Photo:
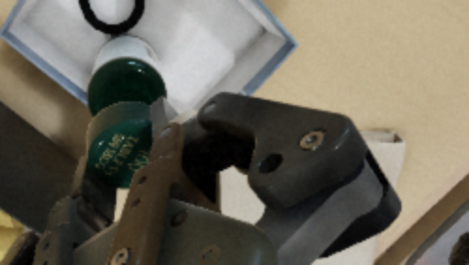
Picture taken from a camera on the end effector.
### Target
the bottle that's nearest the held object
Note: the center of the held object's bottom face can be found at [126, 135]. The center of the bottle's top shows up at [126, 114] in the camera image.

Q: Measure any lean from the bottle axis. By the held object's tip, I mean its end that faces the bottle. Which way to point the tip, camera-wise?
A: Away from the camera.
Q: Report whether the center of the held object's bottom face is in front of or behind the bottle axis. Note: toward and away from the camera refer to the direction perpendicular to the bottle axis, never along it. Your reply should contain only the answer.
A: in front
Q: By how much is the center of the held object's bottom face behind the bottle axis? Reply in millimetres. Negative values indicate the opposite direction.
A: -1.9
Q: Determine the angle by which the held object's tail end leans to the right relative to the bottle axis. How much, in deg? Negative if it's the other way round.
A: 9.0
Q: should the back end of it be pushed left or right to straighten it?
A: left
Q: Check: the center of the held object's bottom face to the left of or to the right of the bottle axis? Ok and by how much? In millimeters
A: 0.1 mm right
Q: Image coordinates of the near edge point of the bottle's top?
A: [127, 87]
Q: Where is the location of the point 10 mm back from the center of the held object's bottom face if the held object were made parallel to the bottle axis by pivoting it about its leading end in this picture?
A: [126, 145]
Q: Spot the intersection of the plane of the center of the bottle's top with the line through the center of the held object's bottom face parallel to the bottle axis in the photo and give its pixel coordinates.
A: [126, 111]
